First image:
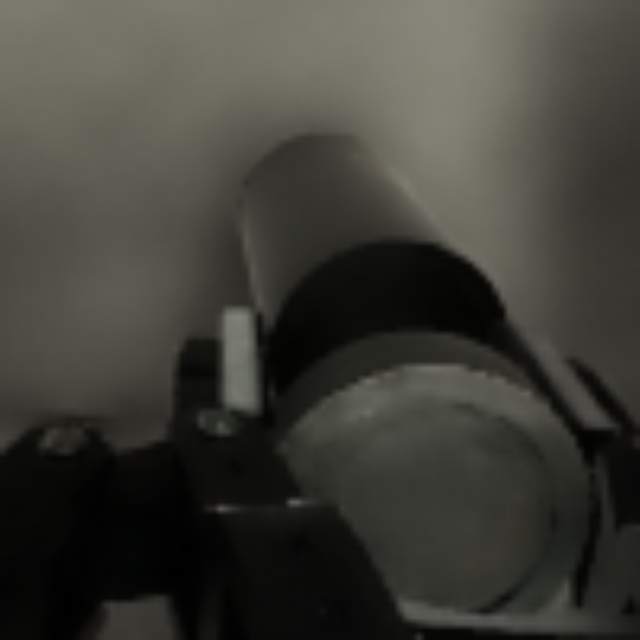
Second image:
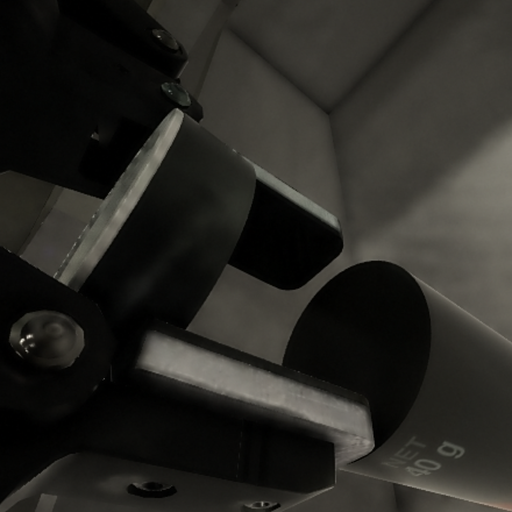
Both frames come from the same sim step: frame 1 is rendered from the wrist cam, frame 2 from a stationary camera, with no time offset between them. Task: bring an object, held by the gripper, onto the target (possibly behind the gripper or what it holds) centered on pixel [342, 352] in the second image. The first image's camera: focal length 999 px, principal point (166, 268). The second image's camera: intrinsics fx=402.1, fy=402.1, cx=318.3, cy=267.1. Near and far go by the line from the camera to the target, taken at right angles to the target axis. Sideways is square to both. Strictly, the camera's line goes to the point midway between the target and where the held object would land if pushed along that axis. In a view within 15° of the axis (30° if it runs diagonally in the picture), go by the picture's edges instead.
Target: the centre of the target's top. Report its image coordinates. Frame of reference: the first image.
(388, 353)
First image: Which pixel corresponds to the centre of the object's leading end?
(406, 470)
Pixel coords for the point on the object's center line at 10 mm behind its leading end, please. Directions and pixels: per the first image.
(419, 507)
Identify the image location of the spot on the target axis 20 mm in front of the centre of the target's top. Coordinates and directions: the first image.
(413, 407)
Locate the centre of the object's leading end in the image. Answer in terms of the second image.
(176, 266)
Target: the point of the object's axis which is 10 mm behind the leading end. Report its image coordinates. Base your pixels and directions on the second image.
(115, 232)
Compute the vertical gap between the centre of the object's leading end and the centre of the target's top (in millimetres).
35.0 mm
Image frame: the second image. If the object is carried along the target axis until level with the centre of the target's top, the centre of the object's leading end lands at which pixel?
(333, 341)
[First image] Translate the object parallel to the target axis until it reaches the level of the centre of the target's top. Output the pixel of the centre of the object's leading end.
(364, 363)
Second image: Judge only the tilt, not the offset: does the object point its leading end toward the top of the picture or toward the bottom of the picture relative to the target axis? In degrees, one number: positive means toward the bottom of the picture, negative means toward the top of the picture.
+3
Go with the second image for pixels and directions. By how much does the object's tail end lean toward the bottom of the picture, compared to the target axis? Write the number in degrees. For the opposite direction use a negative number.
-3
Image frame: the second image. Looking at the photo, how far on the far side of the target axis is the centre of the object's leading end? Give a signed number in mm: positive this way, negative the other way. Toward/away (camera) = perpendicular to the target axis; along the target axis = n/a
+4.2
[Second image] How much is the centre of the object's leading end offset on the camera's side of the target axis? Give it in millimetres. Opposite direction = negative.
-4.2
